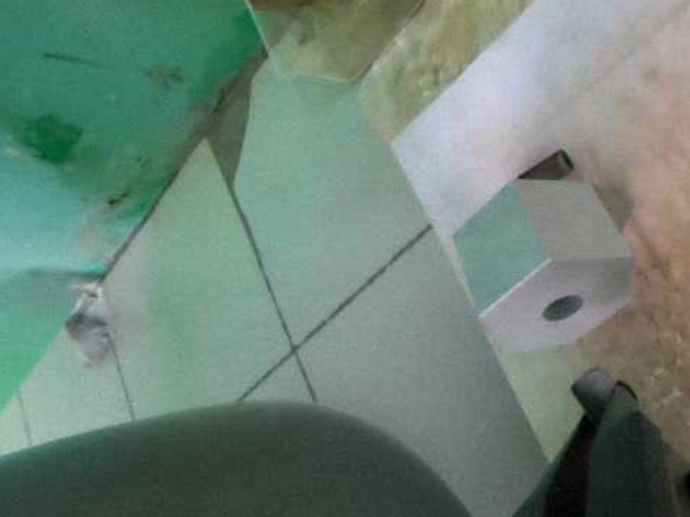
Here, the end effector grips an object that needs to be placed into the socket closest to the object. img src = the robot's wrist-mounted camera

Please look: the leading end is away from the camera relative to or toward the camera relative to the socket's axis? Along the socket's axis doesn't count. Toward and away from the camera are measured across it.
toward

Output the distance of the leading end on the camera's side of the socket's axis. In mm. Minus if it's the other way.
2

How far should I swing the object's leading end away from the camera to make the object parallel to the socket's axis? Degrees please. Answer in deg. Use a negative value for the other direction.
4

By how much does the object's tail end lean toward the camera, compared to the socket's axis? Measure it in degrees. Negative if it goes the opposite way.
-4

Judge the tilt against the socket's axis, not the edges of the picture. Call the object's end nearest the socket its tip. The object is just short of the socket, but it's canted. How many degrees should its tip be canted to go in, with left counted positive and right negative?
-11°

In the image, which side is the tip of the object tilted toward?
Left
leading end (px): (586, 378)
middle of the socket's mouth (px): (563, 308)
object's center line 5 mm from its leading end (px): (599, 395)
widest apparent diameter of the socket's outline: 44 px
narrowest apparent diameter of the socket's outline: 21 px
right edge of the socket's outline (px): (583, 299)
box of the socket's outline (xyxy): [542, 295, 583, 321]
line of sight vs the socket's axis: 62 degrees
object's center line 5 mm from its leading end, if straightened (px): (595, 397)
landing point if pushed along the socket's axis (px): (555, 307)
